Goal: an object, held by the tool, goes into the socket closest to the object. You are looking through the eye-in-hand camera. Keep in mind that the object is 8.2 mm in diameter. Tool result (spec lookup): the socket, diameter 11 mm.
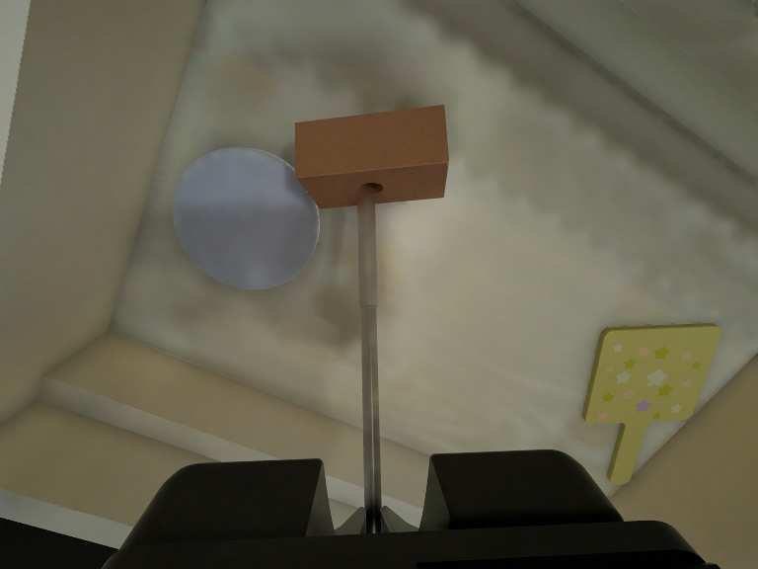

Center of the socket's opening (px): (370, 188)
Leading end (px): (366, 200)
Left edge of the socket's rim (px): (358, 188)
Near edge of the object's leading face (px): (366, 196)
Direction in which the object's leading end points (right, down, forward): [-0.03, -0.98, 0.18]
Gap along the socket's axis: 3.0 mm
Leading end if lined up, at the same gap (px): (371, 194)
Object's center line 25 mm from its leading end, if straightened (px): (368, 252)
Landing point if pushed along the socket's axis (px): (365, 194)
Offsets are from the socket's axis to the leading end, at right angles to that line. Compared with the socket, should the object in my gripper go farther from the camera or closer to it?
It should go closer to the camera.
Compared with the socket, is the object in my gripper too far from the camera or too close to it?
It's too far from the camera.
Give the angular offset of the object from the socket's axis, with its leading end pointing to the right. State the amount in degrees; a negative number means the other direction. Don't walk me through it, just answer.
1
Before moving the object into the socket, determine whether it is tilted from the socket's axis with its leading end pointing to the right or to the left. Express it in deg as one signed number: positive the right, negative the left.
1
